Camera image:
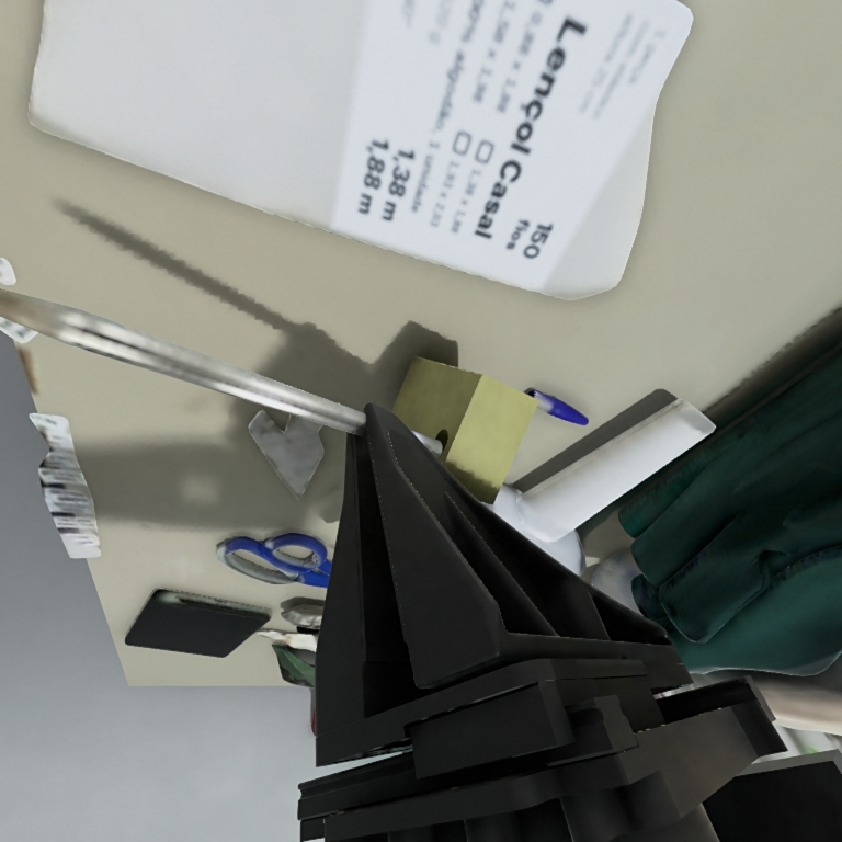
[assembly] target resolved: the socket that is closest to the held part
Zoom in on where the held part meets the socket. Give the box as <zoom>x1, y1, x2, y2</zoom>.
<zoom>380, 400, 490, 510</zoom>
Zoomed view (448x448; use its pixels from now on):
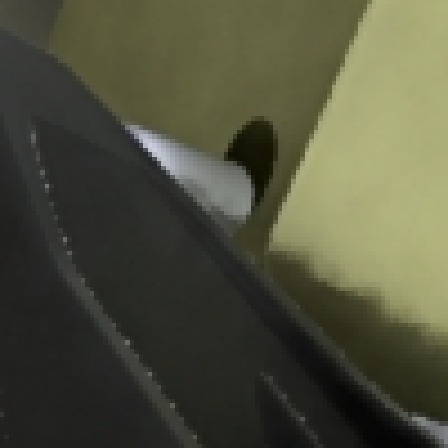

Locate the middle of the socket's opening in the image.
(245,170)

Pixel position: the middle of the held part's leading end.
(222,200)

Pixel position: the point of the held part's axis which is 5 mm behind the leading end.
(186,188)

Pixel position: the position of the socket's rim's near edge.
(271,178)

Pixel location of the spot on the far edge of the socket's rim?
(221,162)

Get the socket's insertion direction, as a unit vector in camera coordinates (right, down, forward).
[0.85, 0.31, 0.42]

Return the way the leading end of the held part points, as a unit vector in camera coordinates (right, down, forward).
[0.67, 0.26, 0.70]

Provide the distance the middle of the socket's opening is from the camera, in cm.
15.6 cm

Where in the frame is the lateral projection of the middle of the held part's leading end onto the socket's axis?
(221,161)

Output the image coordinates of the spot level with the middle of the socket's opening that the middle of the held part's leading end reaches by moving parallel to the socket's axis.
(247,208)

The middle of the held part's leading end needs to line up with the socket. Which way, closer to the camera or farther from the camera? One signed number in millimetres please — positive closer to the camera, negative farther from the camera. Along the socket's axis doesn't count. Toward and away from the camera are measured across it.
-2.7

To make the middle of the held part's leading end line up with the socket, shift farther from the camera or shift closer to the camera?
farther

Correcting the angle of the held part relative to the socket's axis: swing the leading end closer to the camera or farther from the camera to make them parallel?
closer

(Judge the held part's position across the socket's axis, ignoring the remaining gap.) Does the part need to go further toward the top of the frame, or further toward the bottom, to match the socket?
Further toward the top
